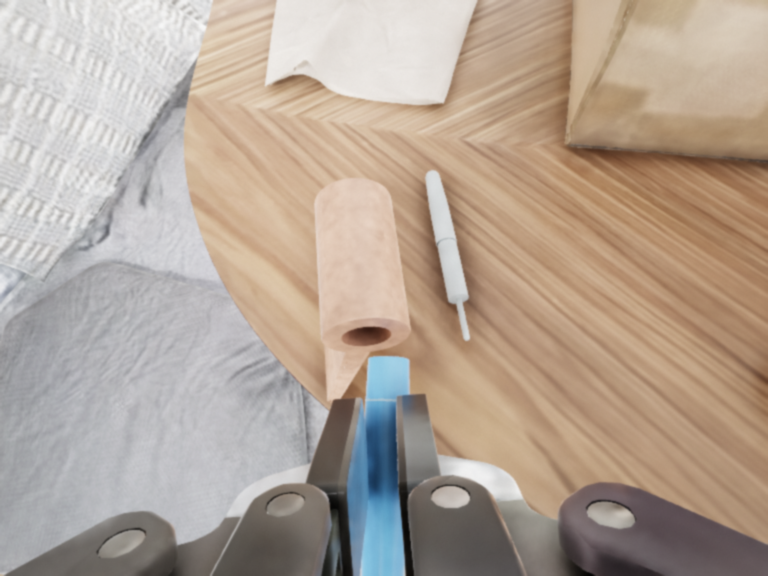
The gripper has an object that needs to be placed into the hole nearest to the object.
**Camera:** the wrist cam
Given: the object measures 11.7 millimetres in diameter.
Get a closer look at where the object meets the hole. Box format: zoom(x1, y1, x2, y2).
zoom(230, 266, 540, 576)
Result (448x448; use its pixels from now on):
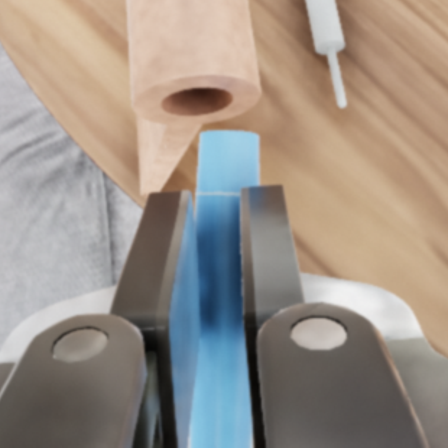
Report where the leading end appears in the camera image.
(229, 134)
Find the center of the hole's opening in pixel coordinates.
(197, 102)
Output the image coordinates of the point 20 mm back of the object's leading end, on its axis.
(226, 255)
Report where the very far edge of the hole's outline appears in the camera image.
(199, 115)
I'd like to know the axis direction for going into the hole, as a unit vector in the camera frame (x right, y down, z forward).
[-0.11, -0.88, 0.47]
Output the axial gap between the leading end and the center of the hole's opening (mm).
7.8
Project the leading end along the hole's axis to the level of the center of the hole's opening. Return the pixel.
(224, 92)
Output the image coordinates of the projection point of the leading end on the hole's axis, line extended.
(201, 142)
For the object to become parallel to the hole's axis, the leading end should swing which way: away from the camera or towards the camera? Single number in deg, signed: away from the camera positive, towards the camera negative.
12
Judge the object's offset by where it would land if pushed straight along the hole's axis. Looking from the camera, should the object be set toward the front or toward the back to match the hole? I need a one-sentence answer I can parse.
It should be set toward the back.
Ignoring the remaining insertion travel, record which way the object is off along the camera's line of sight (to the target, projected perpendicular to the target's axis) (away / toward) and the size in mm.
Toward, 3.0 mm
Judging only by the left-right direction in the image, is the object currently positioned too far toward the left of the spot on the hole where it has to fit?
No
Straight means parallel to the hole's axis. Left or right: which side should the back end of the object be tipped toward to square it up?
Right
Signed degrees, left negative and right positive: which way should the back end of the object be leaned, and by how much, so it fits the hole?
+8°
